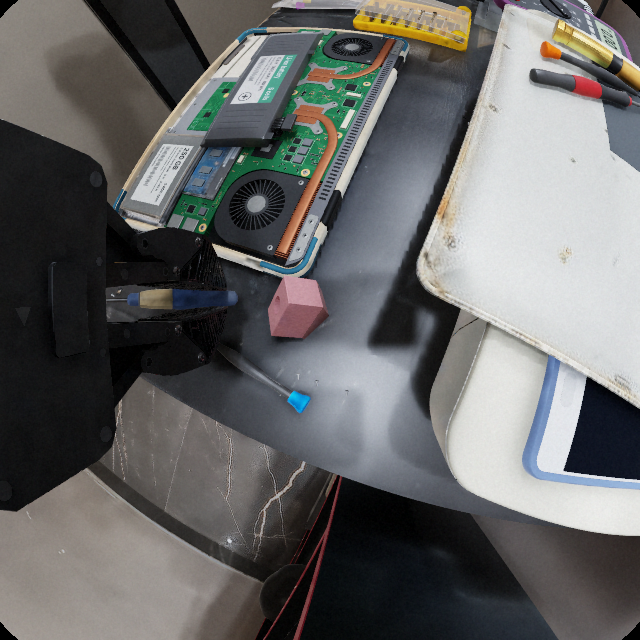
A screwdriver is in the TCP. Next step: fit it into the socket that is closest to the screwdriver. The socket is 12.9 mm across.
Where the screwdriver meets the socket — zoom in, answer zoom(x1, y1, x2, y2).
zoom(170, 240, 310, 380)
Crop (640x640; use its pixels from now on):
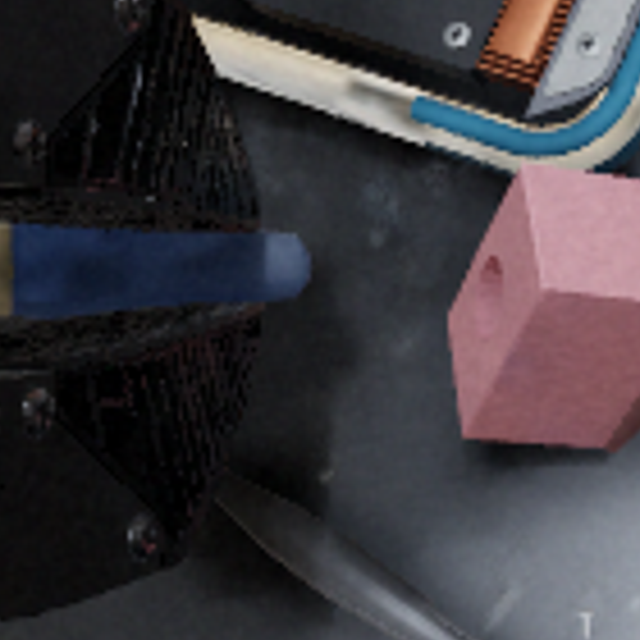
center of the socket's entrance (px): (488, 299)
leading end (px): (308, 266)
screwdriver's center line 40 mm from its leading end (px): (39, 269)
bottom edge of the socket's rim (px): (483, 343)
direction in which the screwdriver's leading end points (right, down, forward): [0.87, -0.03, 0.49]
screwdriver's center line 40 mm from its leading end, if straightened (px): (40, 237)
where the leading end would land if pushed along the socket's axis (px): (473, 284)
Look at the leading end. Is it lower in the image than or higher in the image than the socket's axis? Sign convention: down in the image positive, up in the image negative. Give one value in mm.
-2.0
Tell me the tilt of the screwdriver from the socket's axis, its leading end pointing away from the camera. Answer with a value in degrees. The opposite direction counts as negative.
3
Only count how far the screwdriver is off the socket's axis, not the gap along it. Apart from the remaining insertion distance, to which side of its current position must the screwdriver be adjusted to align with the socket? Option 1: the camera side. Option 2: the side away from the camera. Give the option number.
1
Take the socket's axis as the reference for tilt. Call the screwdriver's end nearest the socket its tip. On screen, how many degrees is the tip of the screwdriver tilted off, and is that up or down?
6°, up
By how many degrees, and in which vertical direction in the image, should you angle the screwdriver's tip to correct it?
6° down
